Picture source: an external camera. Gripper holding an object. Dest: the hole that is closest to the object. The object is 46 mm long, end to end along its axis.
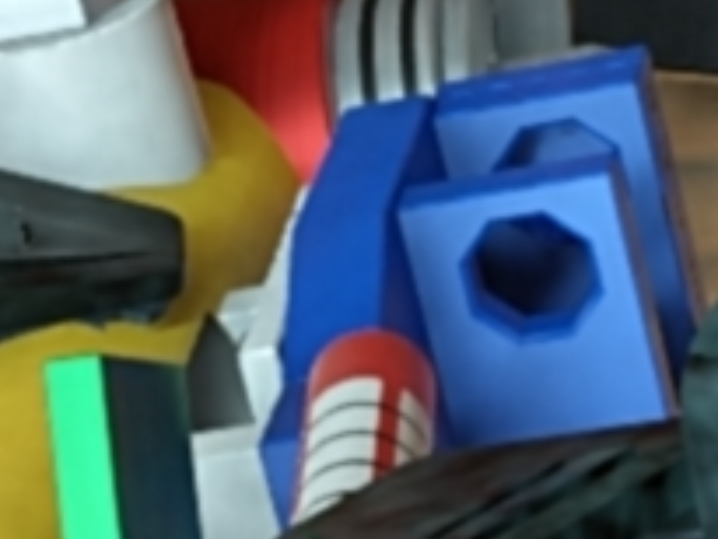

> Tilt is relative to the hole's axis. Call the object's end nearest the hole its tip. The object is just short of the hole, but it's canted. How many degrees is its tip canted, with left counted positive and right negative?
+5°

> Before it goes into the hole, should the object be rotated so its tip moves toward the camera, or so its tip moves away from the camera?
It should be rotated so its tip moves toward the camera.

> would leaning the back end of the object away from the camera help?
yes

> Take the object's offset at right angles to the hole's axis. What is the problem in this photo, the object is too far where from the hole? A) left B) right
A

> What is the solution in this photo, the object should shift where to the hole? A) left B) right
B

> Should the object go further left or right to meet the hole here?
right

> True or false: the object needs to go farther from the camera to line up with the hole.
True

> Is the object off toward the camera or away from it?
toward

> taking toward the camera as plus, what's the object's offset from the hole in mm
+3 mm
